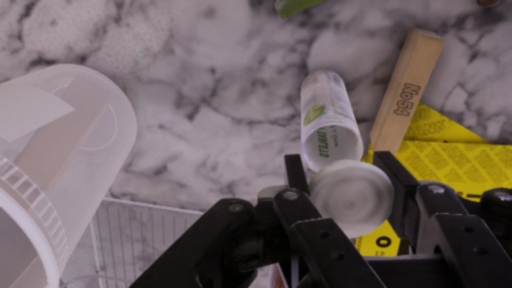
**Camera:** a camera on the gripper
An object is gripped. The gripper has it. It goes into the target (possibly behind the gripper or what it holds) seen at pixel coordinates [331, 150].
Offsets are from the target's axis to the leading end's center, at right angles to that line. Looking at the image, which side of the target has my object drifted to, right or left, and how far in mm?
Right, 2.4 mm

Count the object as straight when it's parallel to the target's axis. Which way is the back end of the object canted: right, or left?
It's canted right.

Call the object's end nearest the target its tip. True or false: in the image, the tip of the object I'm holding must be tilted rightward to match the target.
True
